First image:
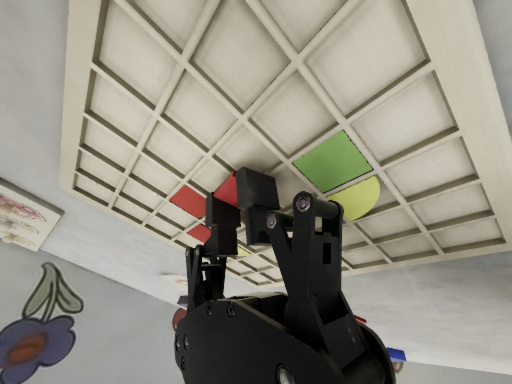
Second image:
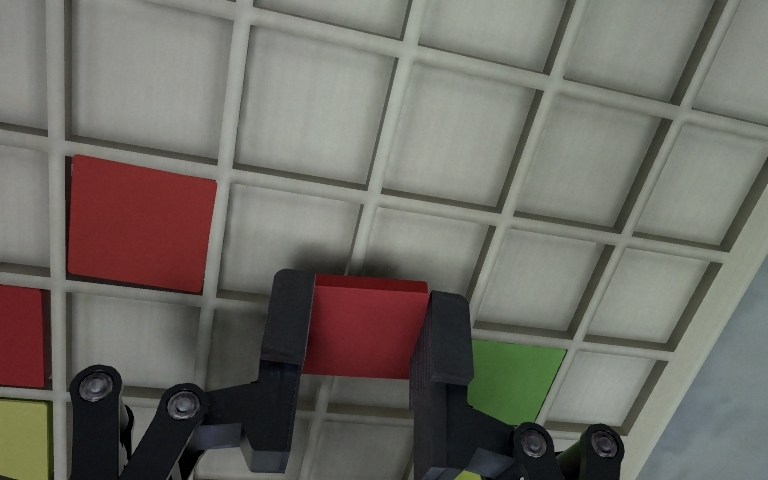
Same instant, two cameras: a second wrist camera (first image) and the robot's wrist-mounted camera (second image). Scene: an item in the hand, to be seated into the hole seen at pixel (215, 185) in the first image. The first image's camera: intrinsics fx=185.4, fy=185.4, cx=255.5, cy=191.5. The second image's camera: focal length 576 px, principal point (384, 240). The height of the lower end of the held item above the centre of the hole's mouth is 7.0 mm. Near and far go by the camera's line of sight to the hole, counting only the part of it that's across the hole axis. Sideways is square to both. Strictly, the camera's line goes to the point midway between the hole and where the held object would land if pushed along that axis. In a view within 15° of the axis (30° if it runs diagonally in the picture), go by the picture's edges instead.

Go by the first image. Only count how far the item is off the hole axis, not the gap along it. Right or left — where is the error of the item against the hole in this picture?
Right
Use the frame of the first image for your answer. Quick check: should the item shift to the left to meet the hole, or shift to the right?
It should shift to the left.
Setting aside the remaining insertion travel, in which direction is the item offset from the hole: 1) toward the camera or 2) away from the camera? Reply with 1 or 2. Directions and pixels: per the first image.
1
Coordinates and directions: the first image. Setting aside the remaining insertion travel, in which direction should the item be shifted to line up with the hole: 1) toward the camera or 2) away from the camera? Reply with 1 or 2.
2
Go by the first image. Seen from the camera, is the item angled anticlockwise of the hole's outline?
Yes
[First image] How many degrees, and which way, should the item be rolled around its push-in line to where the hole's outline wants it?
7.6° clockwise.
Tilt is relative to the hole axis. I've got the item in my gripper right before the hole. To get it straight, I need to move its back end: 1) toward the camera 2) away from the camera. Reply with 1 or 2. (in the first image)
1
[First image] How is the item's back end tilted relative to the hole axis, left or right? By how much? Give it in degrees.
right, 8.5 degrees
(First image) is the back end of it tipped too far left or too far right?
right
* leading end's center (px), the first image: (243, 191)
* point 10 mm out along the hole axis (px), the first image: (209, 197)
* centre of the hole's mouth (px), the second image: (288, 252)
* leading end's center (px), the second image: (358, 323)
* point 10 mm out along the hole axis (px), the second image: (287, 276)
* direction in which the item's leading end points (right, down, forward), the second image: [-0.03, -0.60, 0.80]
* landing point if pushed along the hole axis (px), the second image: (355, 304)
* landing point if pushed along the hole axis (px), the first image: (246, 183)
